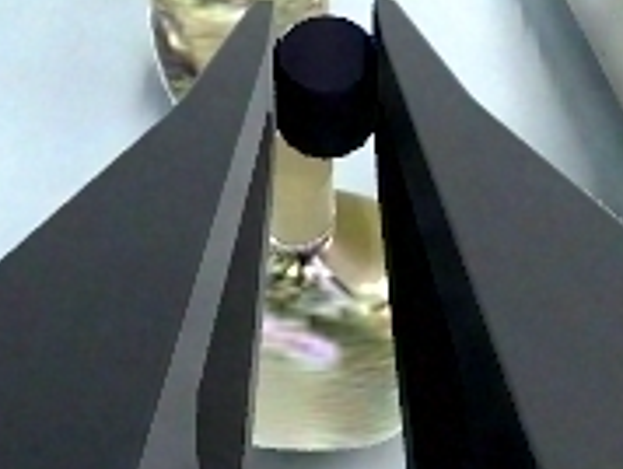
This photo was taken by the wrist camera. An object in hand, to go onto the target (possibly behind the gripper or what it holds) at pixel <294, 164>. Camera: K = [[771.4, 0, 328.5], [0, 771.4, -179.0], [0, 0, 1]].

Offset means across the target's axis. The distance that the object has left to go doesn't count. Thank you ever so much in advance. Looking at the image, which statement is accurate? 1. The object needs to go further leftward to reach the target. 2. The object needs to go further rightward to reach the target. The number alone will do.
1

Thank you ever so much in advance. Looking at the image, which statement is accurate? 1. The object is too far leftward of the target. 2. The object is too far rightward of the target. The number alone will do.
2

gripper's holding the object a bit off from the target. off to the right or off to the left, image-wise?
to the right

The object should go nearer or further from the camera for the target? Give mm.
Nearer, 1.6 mm.

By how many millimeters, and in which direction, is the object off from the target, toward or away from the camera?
1.6 mm away from the camera
